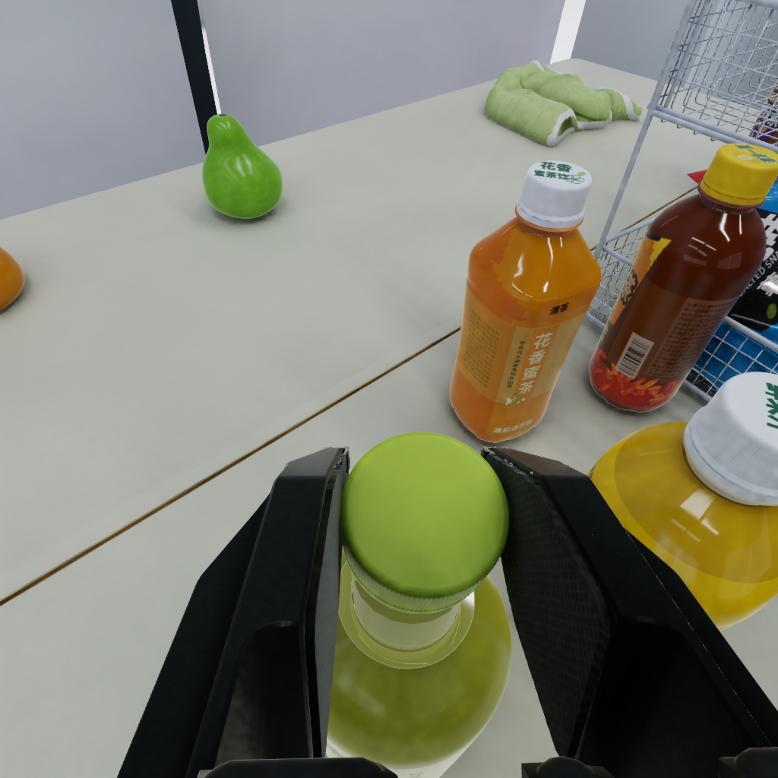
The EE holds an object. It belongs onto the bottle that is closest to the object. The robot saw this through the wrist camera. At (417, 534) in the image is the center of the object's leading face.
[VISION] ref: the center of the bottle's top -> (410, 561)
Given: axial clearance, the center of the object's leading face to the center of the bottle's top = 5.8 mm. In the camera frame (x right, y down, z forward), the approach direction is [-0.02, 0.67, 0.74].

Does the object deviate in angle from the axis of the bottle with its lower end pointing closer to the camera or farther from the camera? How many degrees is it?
farther, 11 degrees

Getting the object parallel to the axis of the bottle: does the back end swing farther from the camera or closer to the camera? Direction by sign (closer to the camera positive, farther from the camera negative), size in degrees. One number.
-11

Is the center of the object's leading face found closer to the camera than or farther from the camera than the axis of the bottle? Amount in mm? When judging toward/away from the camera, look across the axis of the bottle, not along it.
farther, 3 mm

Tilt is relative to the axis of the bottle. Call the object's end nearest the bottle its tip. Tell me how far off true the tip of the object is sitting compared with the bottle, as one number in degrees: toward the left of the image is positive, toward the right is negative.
2°

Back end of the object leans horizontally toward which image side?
Right

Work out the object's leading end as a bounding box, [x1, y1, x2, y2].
[343, 465, 490, 614]

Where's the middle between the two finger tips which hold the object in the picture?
(415, 450)

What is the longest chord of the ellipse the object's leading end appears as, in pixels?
151 px

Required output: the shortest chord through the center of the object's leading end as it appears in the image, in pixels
145 px

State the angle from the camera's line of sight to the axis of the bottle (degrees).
24 degrees

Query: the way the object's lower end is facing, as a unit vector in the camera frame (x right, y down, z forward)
[-0.03, 0.51, 0.86]

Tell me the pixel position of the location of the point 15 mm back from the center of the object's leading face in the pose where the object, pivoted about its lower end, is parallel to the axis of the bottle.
(422, 495)
